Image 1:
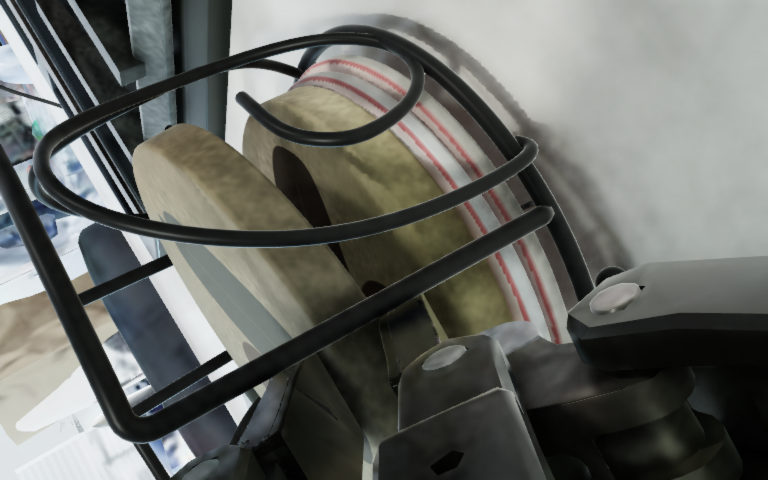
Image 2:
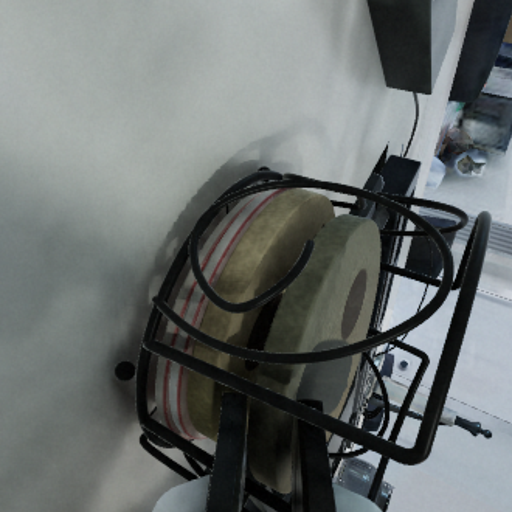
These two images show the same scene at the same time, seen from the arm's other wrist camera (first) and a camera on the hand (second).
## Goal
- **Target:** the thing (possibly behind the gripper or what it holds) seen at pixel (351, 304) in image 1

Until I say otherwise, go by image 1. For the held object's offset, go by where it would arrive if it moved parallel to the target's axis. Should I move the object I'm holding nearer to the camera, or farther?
I should move it farther.
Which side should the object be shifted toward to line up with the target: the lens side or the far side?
the far side
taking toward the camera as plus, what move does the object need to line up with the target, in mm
-3.4 mm
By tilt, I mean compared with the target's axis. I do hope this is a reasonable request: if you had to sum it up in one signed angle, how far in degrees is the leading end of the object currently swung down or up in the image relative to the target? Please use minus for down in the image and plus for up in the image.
+5.3°
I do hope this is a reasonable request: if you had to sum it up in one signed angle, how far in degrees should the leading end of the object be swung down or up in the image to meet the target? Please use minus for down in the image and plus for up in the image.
-5.3°
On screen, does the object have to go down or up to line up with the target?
Down
